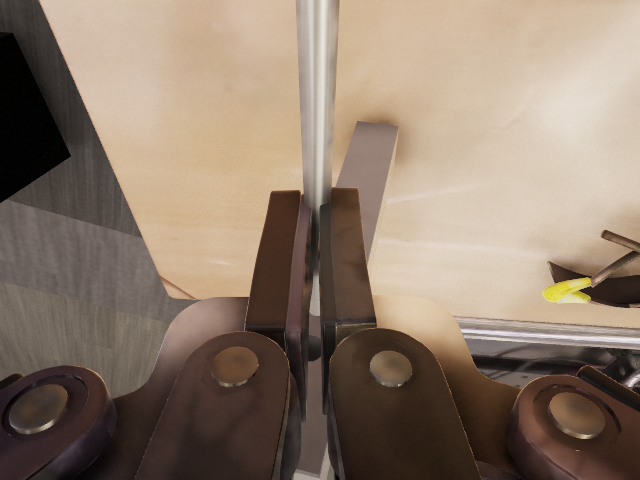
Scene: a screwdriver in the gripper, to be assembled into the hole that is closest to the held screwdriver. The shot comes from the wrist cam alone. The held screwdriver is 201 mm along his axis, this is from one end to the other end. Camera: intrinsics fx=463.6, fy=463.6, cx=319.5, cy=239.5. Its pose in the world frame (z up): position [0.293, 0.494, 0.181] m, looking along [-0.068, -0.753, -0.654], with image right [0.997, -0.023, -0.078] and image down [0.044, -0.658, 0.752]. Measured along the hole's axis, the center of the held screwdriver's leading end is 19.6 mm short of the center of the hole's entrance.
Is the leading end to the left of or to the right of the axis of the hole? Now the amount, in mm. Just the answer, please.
2.8 mm right

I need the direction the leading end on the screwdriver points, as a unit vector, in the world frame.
[-0.01, -1.00, -0.06]

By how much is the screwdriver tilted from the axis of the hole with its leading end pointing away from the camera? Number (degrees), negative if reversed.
3

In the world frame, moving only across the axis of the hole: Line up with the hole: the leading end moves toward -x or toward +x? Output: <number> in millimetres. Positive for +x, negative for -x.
-2.8

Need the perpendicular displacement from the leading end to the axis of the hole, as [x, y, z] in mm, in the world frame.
[-2.8, 0.0, 0.3]

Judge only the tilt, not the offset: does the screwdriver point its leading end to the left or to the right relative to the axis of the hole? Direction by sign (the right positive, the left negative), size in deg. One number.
0

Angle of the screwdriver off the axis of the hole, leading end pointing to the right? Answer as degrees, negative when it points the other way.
0

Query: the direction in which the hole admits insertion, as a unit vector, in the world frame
[0.00, -1.00, 0.00]

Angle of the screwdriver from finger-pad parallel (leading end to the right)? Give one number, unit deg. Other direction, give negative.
2
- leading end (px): [317, 309]
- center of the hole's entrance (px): [309, 347]
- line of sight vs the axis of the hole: 28 deg
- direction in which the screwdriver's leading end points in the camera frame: [0.02, 0.61, 0.79]
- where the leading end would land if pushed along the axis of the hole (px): [319, 347]
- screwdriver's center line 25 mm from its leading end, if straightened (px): [314, 243]
